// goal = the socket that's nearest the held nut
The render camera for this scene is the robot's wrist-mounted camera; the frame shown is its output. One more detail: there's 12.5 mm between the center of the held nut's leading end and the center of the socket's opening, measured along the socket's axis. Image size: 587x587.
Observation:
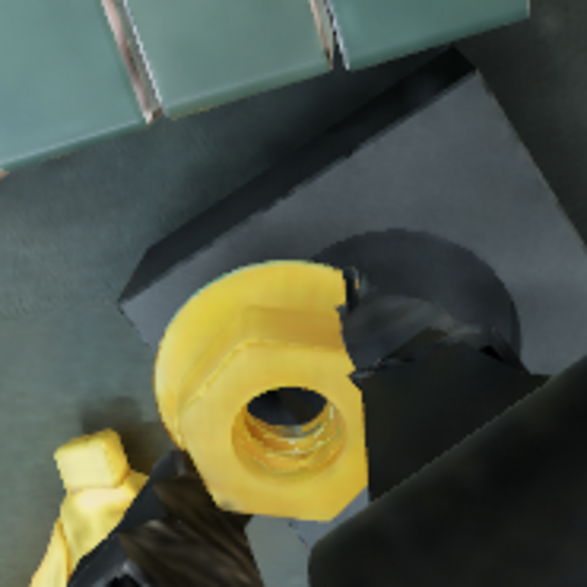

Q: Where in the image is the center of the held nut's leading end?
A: x=286, y=382
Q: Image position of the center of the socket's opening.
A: x=392, y=350
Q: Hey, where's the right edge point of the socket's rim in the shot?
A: x=521, y=348
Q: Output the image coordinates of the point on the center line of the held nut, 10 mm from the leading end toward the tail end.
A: x=288, y=424
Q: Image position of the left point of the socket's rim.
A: x=266, y=352
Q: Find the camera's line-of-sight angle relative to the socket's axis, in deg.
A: 25
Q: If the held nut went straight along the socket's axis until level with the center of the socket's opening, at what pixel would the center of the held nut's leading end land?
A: x=290, y=342
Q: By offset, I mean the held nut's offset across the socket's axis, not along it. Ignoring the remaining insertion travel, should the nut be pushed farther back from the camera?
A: Yes.
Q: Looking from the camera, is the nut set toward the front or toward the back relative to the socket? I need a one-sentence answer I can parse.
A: It is set toward the front.
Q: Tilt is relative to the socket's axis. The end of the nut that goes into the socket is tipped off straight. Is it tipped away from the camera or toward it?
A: toward
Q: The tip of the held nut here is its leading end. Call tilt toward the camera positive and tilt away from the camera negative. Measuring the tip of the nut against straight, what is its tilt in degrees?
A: +4°
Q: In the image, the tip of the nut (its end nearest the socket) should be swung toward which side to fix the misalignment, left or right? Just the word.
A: right
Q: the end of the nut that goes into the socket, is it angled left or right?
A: left
